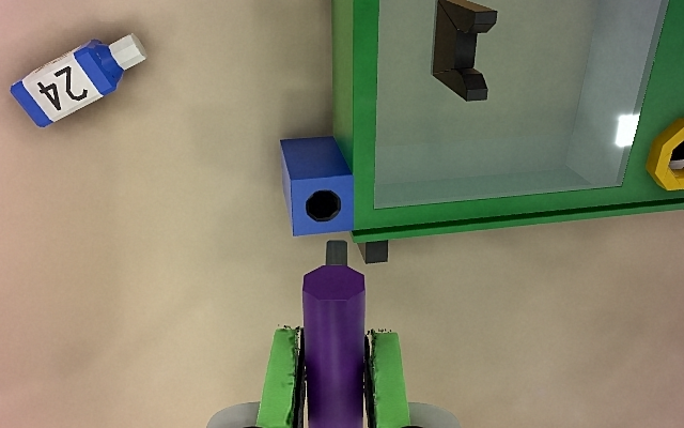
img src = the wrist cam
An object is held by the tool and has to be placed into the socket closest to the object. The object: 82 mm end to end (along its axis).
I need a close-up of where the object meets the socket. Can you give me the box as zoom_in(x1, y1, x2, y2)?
zoom_in(240, 170, 400, 330)
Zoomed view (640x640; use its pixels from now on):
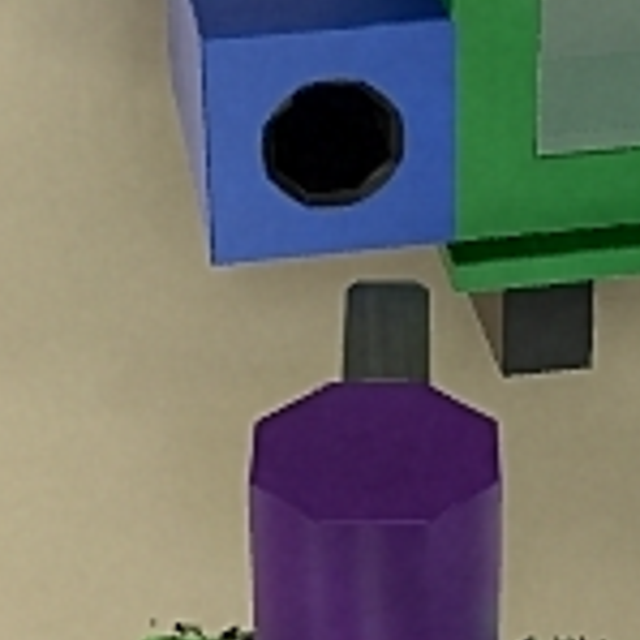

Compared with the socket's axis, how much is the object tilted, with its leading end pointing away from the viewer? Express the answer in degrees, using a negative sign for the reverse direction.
4

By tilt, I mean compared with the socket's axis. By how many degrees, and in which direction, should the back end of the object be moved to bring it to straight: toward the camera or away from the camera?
4°, away from the camera

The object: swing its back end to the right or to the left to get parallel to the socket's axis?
right

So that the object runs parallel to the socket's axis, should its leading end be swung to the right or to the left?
left
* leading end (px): (387, 307)
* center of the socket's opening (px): (333, 144)
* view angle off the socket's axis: 29°
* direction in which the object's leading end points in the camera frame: [0.00, -0.46, 0.89]
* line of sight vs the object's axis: 31°
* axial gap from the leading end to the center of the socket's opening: 34.4 mm
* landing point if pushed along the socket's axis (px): (331, 145)
